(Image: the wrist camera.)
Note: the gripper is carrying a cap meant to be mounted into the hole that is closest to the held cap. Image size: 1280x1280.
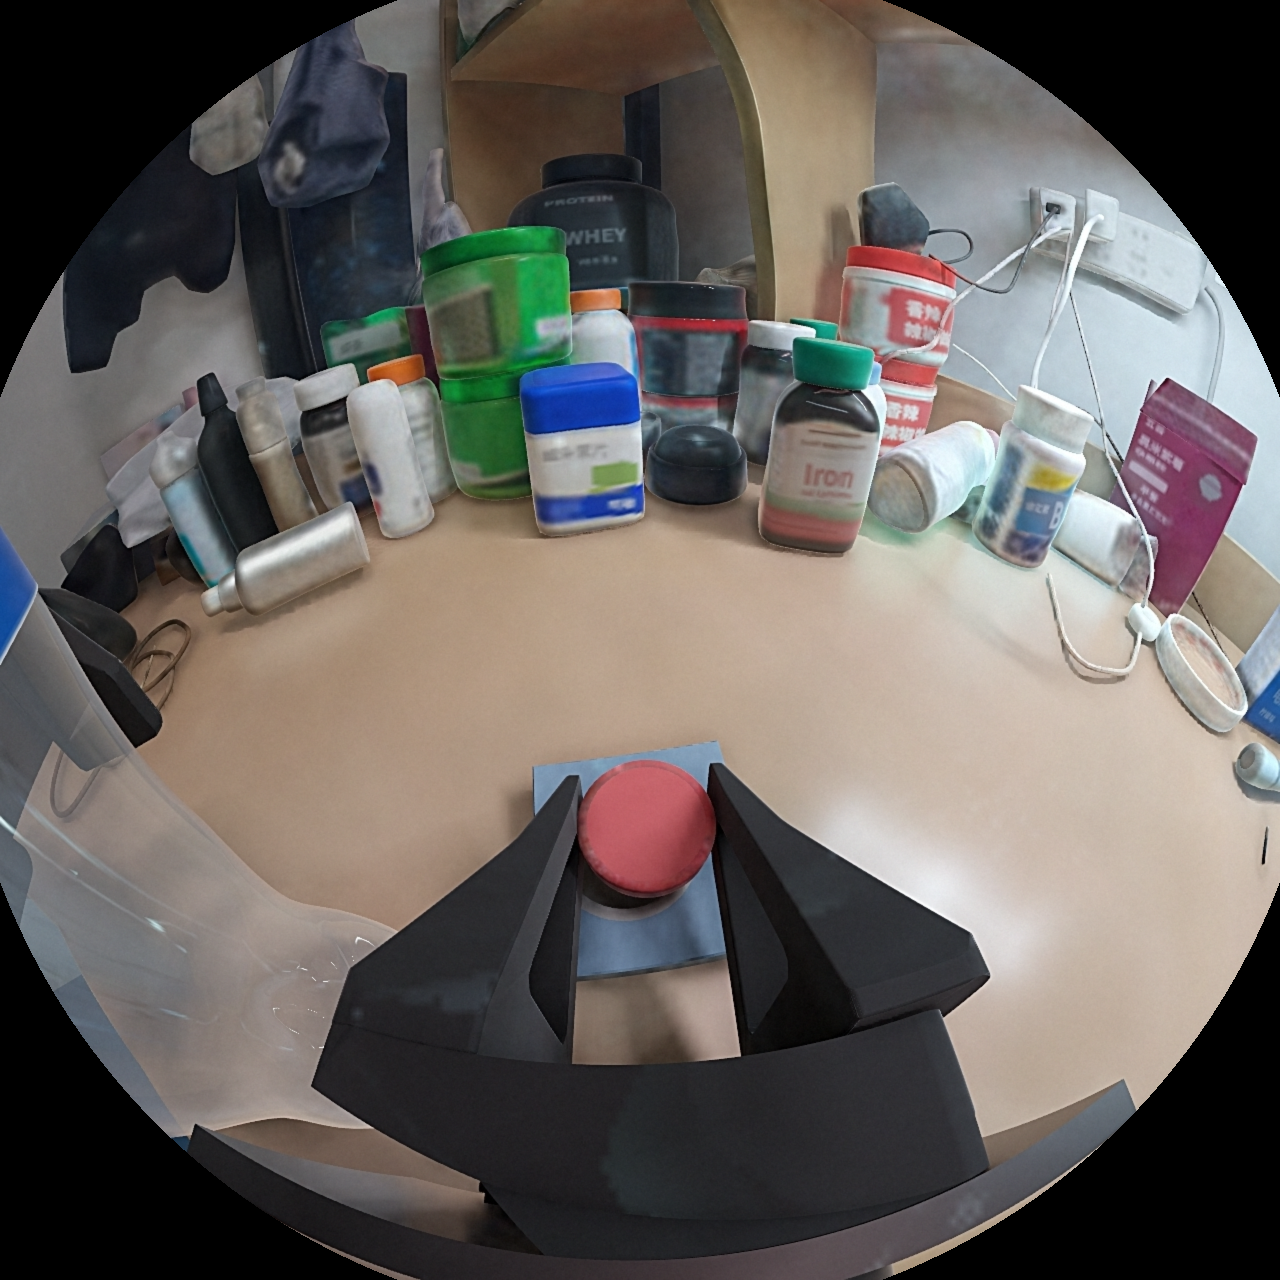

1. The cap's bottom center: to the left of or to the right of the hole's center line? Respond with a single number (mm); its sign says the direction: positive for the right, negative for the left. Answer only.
6.2
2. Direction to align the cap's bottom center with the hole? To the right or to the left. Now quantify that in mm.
Left, 6.2 mm
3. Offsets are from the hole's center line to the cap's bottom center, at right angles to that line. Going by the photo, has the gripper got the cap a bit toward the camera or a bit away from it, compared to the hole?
A bit toward the camera, 1.0 mm.
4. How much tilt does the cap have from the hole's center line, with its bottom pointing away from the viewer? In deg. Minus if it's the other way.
12
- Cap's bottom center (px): (646, 836)
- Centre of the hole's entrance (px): (624, 851)
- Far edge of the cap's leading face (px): (638, 777)
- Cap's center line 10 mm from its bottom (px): (646, 829)
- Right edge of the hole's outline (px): (684, 843)
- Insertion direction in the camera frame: [0.03, 0.72, 0.70]
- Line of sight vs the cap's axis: 10°
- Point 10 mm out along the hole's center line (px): (622, 838)
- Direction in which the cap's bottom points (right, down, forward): [0.01, 0.55, 0.83]
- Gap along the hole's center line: 12.1 mm
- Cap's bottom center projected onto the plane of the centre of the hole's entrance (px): (647, 852)
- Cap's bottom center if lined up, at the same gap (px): (621, 835)
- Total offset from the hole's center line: 6.3 mm
